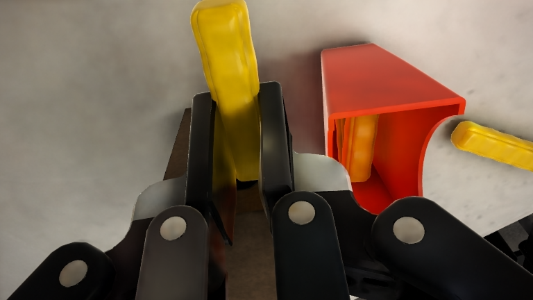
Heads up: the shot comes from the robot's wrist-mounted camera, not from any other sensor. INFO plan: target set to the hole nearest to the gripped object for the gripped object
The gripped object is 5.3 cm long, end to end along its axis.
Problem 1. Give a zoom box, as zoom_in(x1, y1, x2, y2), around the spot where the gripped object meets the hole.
zoom_in(100, 0, 380, 280)
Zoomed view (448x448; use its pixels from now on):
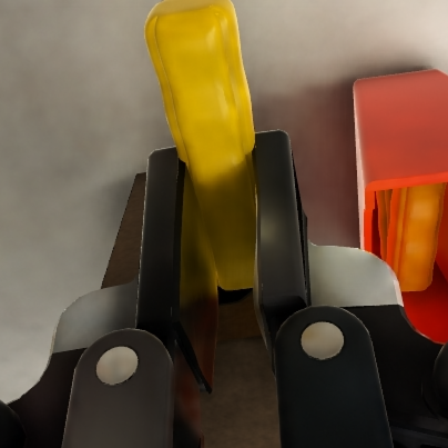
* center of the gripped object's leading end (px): [245, 273]
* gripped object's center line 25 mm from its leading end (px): [221, 167]
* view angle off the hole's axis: 53 degrees
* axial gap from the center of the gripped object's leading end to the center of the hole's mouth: 5.0 mm
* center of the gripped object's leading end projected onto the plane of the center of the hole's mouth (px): [250, 292]
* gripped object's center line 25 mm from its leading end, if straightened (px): [219, 161]
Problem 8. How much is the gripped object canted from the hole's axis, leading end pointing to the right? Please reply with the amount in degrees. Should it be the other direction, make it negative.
0
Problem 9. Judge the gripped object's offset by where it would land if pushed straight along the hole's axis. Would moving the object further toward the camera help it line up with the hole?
No
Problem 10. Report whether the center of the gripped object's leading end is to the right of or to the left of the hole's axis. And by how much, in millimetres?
5.5 mm right
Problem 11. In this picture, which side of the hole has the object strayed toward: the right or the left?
It has strayed toward the right.
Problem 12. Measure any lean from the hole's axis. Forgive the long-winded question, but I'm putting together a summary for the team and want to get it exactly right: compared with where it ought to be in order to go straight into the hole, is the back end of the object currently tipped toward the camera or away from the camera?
Toward
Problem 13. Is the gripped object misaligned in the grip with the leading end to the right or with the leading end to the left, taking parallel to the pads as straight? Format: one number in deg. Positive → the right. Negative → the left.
1
